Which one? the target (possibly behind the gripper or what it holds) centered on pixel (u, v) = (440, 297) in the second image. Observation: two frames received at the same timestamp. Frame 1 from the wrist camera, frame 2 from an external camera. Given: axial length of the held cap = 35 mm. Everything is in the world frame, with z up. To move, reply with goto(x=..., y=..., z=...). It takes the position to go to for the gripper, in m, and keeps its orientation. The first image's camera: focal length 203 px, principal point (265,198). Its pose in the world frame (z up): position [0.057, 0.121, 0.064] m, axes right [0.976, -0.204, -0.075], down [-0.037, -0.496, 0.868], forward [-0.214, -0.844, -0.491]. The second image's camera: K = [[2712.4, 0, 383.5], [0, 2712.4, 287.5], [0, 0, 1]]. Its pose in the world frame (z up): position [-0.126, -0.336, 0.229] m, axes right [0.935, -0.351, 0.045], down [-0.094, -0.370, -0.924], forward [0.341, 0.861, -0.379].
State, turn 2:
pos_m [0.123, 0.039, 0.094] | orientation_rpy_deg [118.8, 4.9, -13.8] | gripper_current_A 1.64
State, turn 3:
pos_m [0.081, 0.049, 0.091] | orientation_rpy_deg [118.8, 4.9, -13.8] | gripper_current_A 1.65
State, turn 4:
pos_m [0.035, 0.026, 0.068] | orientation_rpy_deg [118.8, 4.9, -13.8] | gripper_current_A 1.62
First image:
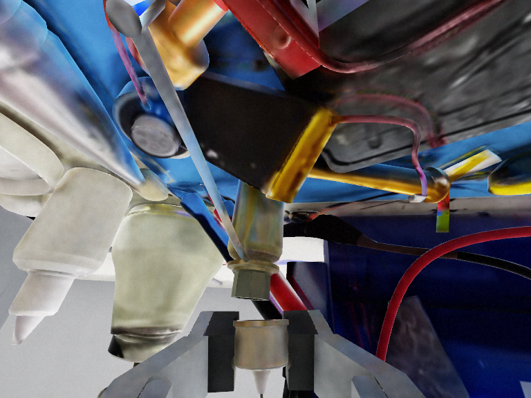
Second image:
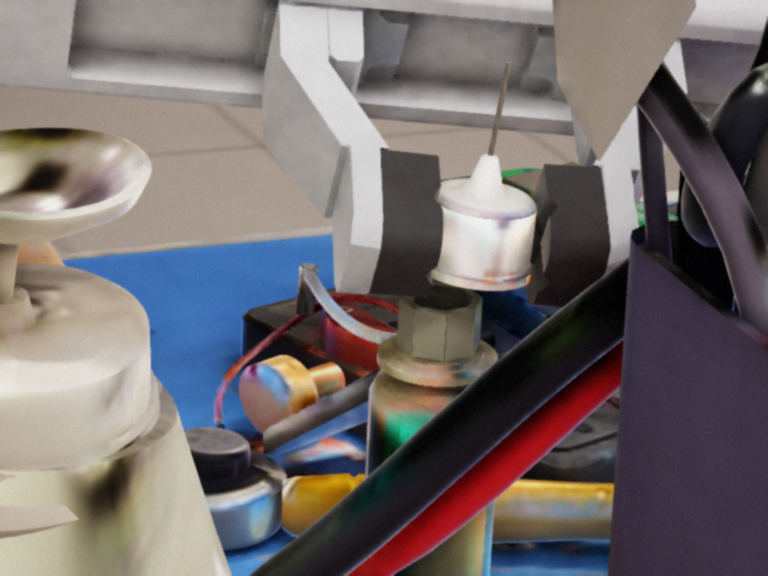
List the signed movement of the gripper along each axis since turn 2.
[-0.088, -0.013, -0.026]
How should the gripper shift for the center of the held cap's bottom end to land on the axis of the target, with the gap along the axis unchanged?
goto(x=0.031, y=0.030, z=0.068)
